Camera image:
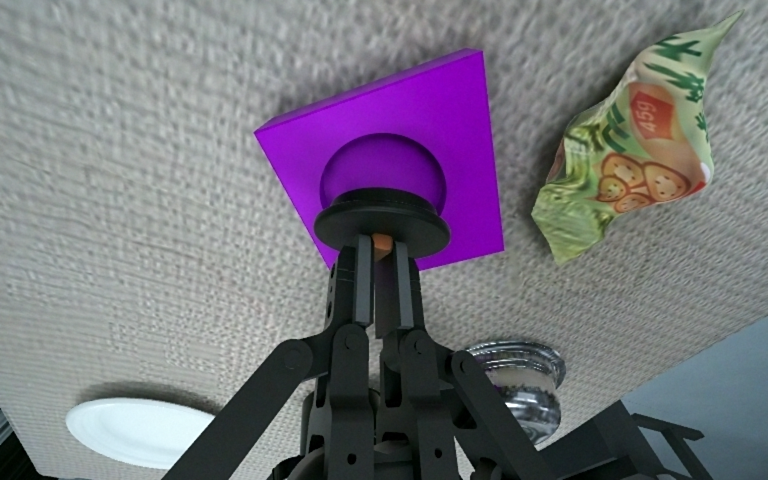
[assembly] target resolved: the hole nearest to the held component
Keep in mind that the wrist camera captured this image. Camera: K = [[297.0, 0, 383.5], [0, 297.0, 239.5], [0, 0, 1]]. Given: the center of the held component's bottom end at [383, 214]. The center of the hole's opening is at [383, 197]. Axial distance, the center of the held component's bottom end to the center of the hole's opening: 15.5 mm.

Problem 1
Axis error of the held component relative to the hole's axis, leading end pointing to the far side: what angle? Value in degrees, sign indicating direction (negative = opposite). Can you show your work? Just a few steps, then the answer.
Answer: If it were straight, the held component would be seen about 30° from end-on
It's seen about 64° from end-on
Its tail end leans 64 - 30 = 34° to the far side, so its leading end points to the near side
Answer: -34
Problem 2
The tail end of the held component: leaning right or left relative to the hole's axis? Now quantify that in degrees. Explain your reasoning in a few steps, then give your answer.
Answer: Leading end at [383, 214]
10 mm back along its center line: [381, 235]
If it were straight, that would be at [383, 226]
The difference has a component of 1.7 px left
At about 2.31 px/mm, that's 1.7 / 2.31 = 0.7 mm
Its tail end leans asin(0.7 / 10) = 4° that way, so its leading end points right
Answer: 4 degrees left
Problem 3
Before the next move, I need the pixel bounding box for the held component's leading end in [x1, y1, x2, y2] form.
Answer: [330, 186, 437, 235]
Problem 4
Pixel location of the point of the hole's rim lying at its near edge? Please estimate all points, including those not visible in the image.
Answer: [383, 132]
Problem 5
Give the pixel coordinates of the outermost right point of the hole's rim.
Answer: [446, 197]
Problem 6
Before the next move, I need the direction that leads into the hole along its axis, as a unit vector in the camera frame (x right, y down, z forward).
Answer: [0.00, -0.57, 0.82]
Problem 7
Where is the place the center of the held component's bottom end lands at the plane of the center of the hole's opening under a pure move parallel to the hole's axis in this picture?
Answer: [383, 199]
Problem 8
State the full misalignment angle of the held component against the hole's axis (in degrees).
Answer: 34
